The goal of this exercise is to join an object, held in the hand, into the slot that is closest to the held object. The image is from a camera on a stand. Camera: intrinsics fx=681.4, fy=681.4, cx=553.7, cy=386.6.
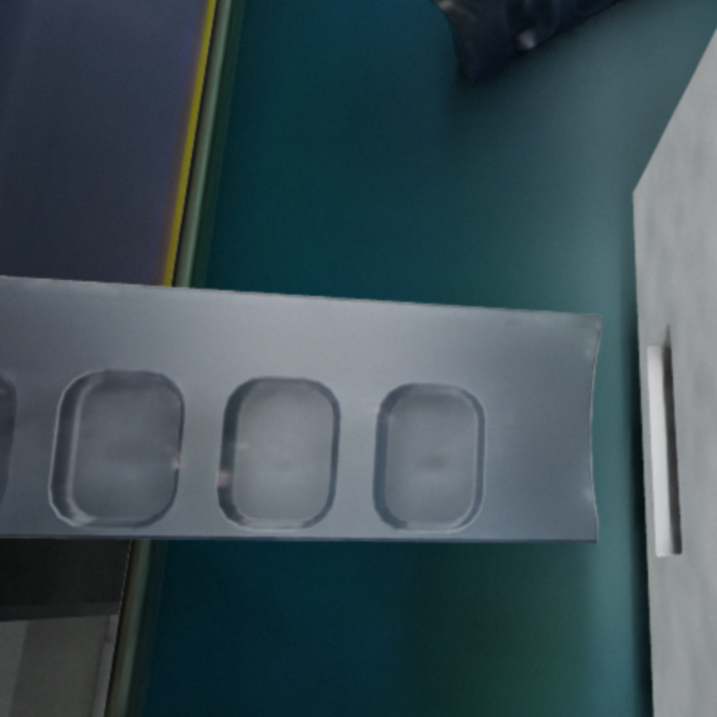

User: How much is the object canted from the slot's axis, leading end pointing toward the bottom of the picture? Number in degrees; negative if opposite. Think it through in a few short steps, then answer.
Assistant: Leading end at [593, 428]
50 mm back along its center line: [246, 416]
If it were straight, that would be at [246, 417]
The difference has a component of 1.0 px toward the top of the picture
At about 7.11 px/mm, that's 1.0 / 7.11 = 0.1 mm
Its back end leans asin(0.1 / 50) = 0° that way
So: 0

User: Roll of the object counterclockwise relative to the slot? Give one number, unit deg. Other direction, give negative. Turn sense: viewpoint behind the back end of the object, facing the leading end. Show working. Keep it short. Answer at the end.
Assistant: Across its leading end, its midline runs from [591, 540] to [594, 321]
Matched to the slot, that would run from [595, 540] to [591, 326]
So it's rolled about 8° clockwise
So: -8

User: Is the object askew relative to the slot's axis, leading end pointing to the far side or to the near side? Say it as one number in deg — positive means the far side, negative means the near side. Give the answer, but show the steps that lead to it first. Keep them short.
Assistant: If it were straight, the object would be seen about 77° from end-on
It's seen about 77° from end-on
Its back end leans 77 - 77 = 0°
So: 0

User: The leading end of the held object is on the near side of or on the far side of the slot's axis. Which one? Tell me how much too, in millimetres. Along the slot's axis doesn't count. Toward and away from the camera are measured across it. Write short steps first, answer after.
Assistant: Leading end at [593, 428], slot at [662, 440]
Gap along the axis ≈ 12.0 mm
Pushed straight in, it lands at [668, 431]
Its miss has a component of 5.8 px to the near side
Scale that way ≈ 2.06 px/mm
Offset = 5.8 / 2.06 = 2.8 mm
So: near side, 2.8 mm

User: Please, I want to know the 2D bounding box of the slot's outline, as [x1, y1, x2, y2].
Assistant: [647, 321, 682, 557]

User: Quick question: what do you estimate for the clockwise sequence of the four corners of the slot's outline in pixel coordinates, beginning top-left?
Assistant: [669, 321], [682, 554], [656, 557], [647, 347]

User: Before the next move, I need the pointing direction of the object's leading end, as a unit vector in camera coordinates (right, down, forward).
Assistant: [0.99, 0.04, 0.16]

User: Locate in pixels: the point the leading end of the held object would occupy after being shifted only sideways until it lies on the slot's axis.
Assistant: [589, 438]
